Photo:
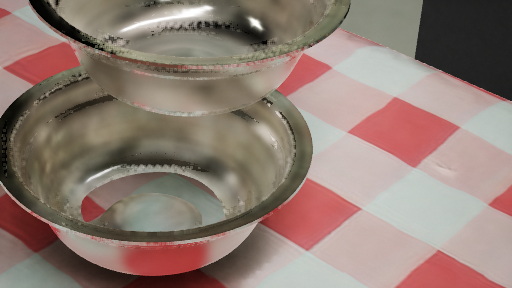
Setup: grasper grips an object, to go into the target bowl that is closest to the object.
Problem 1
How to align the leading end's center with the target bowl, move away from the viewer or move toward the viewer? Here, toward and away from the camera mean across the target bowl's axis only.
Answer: toward

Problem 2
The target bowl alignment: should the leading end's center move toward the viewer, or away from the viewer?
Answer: toward

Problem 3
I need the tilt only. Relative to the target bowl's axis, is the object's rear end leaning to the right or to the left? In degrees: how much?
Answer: right, 0.7°
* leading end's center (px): (186, 71)
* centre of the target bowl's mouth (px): (151, 139)
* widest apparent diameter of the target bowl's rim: 289 px
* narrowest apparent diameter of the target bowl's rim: 166 px
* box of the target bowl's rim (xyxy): [5, 64, 293, 230]
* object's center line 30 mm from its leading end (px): (188, 10)
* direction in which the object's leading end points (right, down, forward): [-0.06, 0.82, 0.58]
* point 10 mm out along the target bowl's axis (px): (151, 119)
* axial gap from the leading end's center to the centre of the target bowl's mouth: 14.8 mm
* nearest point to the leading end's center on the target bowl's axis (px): (151, 110)
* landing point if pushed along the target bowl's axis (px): (185, 99)
